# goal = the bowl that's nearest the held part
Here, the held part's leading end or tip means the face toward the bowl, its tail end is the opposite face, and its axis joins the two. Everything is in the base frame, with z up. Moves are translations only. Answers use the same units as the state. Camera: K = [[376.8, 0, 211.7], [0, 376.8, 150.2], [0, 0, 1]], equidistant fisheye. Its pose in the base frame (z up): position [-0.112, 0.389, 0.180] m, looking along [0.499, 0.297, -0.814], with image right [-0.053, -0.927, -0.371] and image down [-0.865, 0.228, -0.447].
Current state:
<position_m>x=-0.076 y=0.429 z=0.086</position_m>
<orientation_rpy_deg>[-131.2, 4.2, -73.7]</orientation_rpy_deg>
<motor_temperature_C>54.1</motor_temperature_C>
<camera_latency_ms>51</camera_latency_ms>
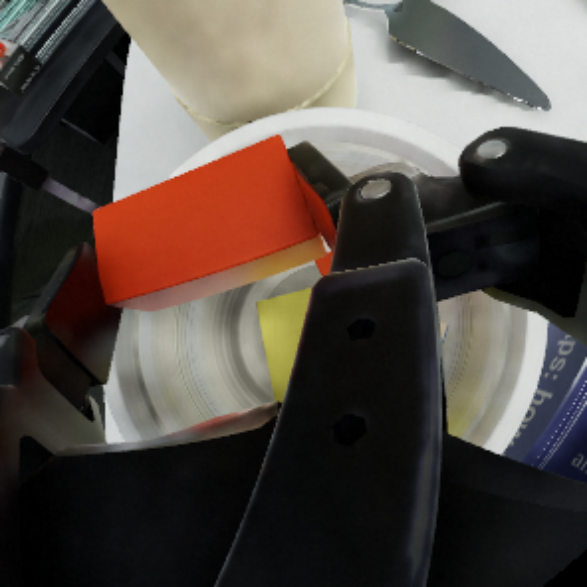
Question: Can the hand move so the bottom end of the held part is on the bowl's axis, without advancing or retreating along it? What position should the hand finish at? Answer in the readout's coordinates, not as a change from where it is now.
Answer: x=-0.104 y=0.407 z=0.086

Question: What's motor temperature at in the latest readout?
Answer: 54.1 C

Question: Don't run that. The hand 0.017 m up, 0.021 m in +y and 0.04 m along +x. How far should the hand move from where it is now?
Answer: x=0.040 y=0.021 z=0.017
